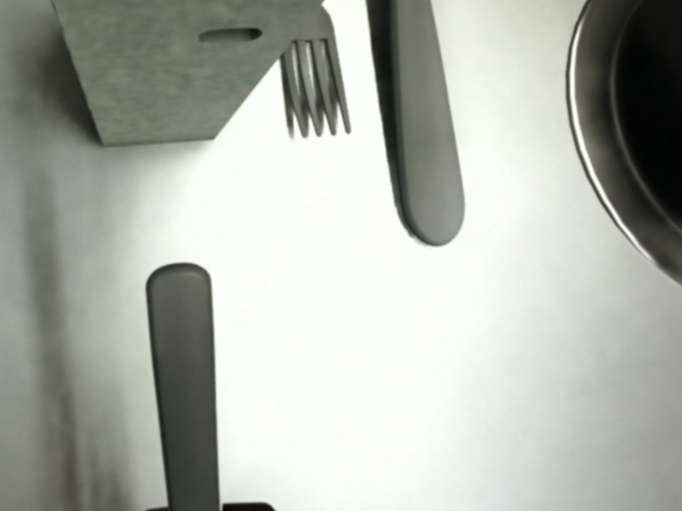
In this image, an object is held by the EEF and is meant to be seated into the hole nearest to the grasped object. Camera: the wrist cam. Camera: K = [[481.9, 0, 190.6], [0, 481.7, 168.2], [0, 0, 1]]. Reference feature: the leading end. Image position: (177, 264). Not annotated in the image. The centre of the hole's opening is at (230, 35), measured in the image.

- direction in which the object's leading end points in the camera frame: [-0.06, -0.98, -0.17]
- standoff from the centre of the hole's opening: 26.1 mm
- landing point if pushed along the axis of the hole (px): (156, 30)
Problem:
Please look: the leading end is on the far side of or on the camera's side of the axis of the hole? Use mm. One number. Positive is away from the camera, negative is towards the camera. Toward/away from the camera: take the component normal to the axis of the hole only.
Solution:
-3.9
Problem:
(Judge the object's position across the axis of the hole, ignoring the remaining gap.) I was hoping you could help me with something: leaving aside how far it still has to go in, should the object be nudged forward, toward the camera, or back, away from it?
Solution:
back
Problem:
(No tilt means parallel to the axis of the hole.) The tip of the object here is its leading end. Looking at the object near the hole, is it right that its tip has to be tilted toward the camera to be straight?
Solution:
No
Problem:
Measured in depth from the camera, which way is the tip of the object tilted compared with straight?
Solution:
Toward the camera
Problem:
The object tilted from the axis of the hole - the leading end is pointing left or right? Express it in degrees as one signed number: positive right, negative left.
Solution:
3
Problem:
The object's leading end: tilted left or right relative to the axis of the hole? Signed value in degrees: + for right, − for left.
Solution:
3
